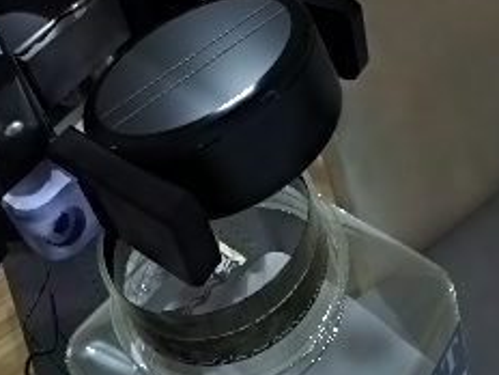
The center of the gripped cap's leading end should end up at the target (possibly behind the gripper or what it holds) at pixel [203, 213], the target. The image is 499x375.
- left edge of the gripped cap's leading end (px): [124, 187]
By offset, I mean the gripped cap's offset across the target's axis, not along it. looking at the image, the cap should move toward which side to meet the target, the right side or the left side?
the left side
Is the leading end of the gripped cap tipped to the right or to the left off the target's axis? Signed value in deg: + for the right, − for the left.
7
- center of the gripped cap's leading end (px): [230, 128]
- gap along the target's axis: 7.2 mm
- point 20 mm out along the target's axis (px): [174, 148]
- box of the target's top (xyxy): [96, 131, 315, 323]
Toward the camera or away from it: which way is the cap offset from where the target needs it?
Away
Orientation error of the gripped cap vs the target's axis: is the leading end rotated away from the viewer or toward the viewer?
toward
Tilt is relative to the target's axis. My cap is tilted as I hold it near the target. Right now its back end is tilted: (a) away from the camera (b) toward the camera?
a
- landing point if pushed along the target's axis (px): [238, 150]
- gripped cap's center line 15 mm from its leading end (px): [202, 77]
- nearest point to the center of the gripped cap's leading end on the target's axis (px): [193, 191]
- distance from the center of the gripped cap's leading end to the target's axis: 18.3 mm
